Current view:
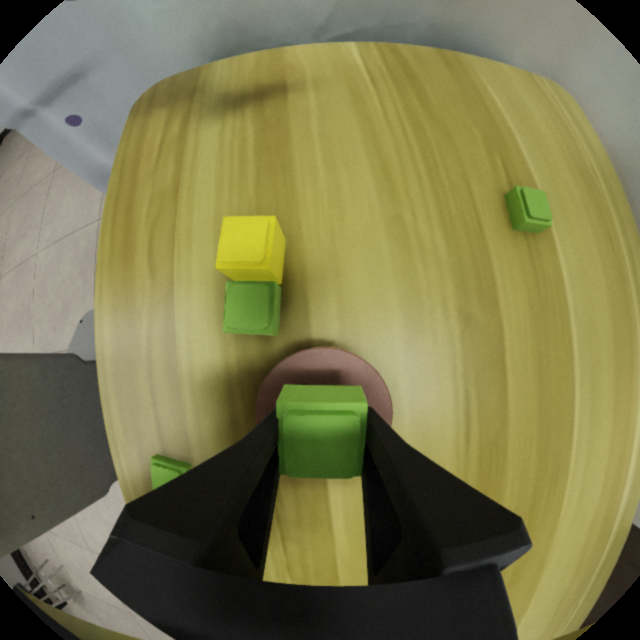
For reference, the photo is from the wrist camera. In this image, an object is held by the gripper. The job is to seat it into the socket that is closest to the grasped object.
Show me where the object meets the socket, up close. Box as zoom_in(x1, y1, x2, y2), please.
zoom_in(270, 350, 410, 490)
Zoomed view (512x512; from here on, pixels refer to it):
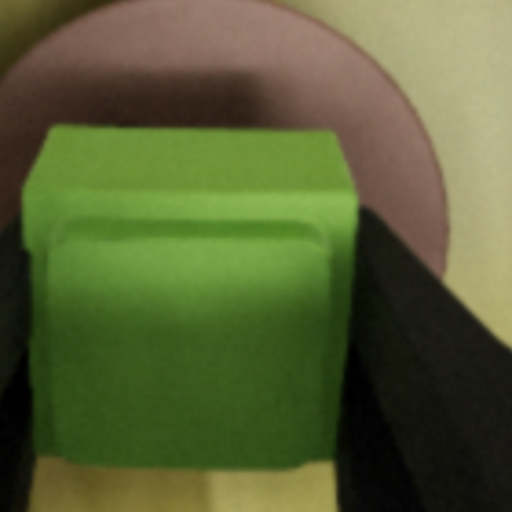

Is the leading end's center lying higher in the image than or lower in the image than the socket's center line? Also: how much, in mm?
5.8 mm higher

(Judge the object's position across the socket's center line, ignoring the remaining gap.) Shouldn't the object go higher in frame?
No

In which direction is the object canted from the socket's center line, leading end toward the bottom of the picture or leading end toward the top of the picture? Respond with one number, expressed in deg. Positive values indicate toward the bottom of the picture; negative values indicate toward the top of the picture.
-10

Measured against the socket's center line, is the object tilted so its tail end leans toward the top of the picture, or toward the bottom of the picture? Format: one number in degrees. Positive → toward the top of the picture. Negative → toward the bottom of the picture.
-10

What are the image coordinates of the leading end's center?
(191, 257)

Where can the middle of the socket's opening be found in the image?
(196, 244)

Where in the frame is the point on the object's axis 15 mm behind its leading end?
(188, 319)

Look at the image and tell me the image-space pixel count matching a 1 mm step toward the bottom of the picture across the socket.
6.7

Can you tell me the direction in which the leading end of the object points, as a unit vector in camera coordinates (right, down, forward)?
[0.03, -0.09, 1.00]

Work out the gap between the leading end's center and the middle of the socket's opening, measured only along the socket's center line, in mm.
27.2

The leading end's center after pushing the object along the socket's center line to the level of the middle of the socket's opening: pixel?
(196, 205)

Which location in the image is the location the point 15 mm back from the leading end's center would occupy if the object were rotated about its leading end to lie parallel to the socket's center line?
(186, 296)
